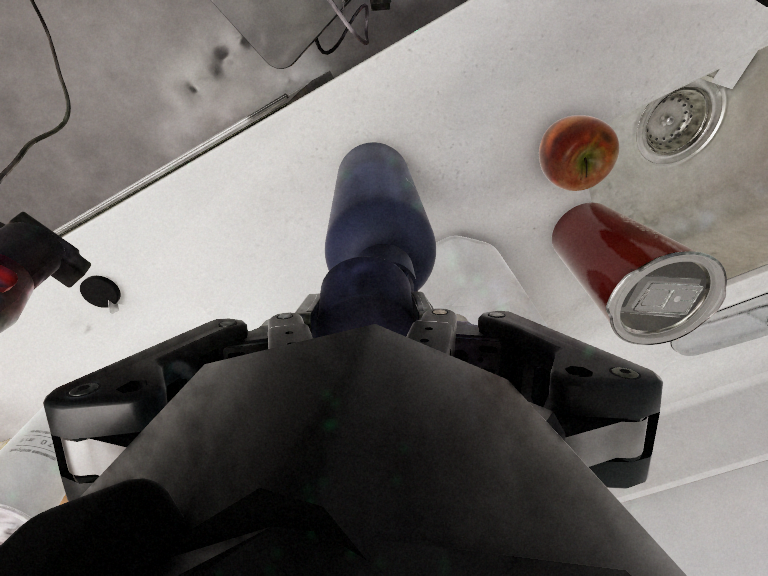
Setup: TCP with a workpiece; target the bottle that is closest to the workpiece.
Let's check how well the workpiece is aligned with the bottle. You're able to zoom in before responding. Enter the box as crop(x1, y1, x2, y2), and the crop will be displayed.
crop(230, 190, 440, 400)
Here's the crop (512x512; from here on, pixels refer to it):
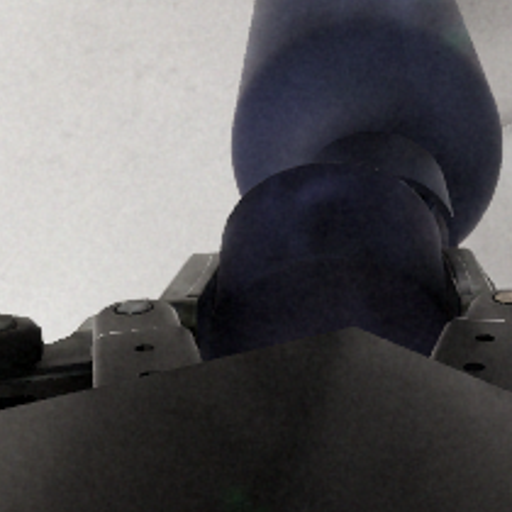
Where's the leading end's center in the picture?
[331, 249]
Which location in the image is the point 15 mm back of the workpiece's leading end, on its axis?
[331, 302]
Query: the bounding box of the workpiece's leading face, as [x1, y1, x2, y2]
[221, 159, 440, 326]
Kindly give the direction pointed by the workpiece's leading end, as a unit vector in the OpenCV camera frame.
[-0.03, -0.64, 0.77]
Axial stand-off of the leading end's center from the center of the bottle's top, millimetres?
25 mm
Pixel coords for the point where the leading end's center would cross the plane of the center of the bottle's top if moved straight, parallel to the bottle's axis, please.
[330, 188]
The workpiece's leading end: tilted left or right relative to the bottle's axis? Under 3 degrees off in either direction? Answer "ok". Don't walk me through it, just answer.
ok
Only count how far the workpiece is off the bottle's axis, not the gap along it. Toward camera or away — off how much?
15 mm toward the camera.
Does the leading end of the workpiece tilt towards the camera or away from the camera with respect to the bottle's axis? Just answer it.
towards
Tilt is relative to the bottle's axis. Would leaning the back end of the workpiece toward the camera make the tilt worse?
No
